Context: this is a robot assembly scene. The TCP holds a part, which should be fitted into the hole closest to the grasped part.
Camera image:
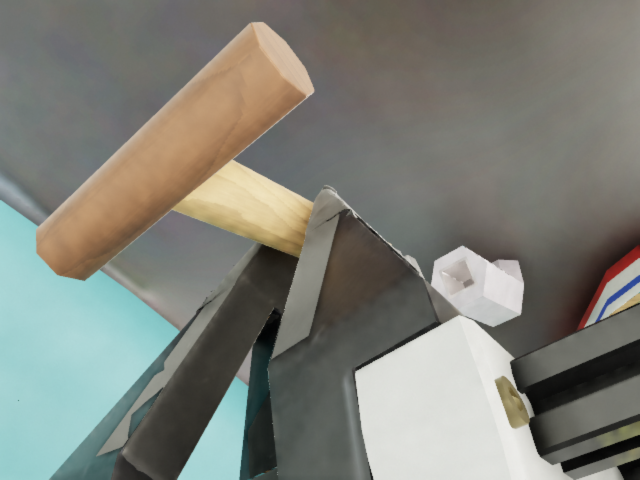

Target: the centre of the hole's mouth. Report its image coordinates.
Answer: (457, 277)
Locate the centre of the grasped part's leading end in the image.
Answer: (413, 279)
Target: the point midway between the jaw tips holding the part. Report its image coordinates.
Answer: (299, 210)
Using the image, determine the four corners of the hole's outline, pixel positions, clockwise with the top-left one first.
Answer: (441, 272), (464, 259), (474, 283), (450, 295)
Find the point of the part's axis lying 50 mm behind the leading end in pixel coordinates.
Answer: (333, 243)
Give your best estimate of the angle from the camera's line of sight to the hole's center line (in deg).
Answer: 30°
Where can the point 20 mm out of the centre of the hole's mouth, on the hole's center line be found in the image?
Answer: (433, 265)
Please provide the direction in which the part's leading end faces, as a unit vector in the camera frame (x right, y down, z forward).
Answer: [0.58, 0.26, 0.77]
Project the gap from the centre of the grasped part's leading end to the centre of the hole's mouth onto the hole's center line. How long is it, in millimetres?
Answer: 34.8 mm
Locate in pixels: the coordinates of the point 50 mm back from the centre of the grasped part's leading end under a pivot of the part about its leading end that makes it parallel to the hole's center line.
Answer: (322, 239)
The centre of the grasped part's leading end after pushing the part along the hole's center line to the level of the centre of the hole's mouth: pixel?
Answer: (458, 299)
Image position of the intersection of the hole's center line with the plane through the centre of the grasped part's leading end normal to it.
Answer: (413, 255)
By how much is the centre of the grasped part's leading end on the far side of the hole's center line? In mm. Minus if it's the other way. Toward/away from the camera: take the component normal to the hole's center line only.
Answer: -4.5
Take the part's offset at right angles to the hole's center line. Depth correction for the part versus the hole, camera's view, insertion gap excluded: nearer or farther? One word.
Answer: farther
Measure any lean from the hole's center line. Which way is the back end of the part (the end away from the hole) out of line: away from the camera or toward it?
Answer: Toward it
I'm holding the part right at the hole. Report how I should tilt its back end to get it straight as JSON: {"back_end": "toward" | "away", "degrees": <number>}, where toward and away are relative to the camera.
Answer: {"back_end": "away", "degrees": 5}
